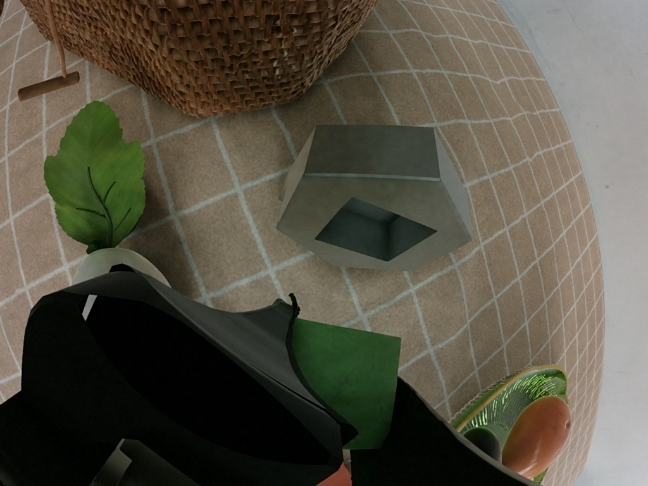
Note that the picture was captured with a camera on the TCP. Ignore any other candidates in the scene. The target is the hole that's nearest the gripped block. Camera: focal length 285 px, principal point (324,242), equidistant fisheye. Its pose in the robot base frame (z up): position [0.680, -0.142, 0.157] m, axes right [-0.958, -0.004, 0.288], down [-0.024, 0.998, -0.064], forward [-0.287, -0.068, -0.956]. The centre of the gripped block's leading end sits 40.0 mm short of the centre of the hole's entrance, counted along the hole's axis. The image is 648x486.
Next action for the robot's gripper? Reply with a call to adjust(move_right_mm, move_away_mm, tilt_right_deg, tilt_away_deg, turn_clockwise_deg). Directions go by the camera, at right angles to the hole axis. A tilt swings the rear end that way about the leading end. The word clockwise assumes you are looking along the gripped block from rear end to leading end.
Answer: adjust(12.0, 6.6, 0, 0, 0)
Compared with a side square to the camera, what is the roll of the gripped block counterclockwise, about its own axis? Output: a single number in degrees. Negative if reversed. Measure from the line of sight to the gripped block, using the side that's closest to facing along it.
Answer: -20
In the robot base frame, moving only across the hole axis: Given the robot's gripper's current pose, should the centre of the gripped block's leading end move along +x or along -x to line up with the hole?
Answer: -x
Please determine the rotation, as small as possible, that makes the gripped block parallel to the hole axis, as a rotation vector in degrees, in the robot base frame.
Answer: [0, 0, 0]
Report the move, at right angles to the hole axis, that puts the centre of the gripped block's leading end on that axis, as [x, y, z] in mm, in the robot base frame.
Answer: [-13.0, 4.0, -1.1]
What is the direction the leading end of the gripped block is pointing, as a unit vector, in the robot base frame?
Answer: [-0.25, -0.91, -0.32]
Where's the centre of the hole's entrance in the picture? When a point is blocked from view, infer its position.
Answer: (372,235)
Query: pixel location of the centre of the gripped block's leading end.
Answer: (326,331)
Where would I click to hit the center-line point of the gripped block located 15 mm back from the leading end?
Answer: (319,377)
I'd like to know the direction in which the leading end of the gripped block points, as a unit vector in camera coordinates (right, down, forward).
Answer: [0.15, -0.89, 0.44]
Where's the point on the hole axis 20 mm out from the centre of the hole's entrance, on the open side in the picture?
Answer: (368,283)
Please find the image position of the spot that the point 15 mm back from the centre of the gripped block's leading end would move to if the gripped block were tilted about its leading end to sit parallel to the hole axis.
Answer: (319,377)
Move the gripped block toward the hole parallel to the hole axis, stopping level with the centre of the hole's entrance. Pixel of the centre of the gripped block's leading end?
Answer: (342,223)
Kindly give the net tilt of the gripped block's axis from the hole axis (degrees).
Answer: 0 degrees
